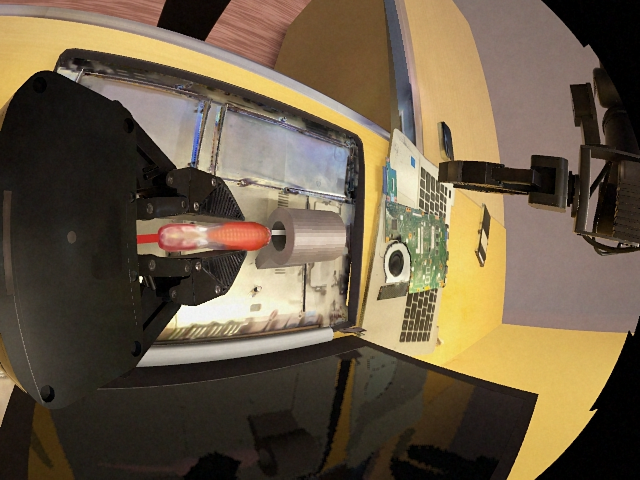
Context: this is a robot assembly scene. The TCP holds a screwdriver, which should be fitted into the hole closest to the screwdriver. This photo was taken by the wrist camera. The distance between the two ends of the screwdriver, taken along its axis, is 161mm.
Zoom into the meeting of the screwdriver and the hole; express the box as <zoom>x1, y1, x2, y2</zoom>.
<zoom>180, 170, 320, 310</zoom>
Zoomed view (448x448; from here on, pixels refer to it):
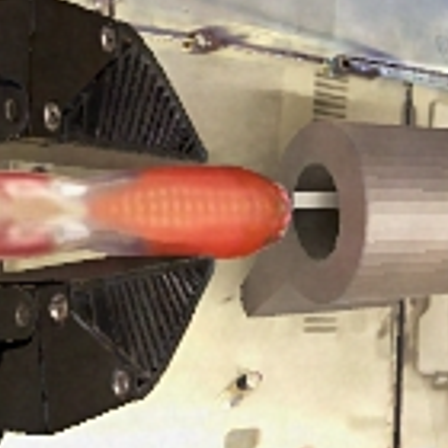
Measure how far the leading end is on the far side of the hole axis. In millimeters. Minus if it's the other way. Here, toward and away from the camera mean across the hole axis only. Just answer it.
+8.0
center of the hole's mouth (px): (315, 212)
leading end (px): (281, 210)
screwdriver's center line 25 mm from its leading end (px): (192, 212)
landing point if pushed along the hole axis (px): (299, 210)
